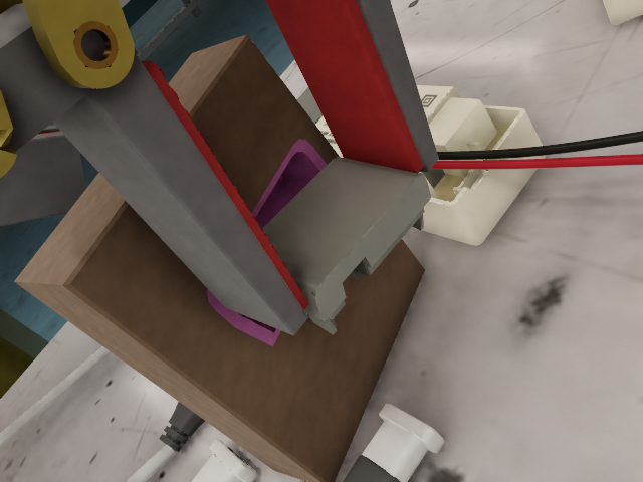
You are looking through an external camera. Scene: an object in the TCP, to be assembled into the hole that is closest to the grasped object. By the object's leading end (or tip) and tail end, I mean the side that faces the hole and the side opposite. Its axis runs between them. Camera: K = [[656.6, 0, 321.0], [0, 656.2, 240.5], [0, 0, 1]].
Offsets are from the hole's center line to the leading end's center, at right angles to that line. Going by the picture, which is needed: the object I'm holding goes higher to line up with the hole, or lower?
lower
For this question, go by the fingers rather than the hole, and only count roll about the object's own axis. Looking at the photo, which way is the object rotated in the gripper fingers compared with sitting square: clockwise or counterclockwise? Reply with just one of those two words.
clockwise
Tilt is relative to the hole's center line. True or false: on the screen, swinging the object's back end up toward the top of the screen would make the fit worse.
False
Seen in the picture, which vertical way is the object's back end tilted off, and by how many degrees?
Down, 15°
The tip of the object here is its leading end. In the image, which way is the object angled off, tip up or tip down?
Tip up
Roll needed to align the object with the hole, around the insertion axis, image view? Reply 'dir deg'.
ccw 10
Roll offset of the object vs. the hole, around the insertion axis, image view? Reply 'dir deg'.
cw 10
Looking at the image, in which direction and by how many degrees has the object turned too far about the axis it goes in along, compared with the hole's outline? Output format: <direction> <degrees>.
clockwise 10
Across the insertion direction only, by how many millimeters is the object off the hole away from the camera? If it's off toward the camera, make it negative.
-1.4 mm
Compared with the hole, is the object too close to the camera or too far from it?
Too close
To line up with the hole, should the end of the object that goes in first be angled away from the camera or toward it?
away
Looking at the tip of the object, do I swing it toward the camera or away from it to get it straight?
Away
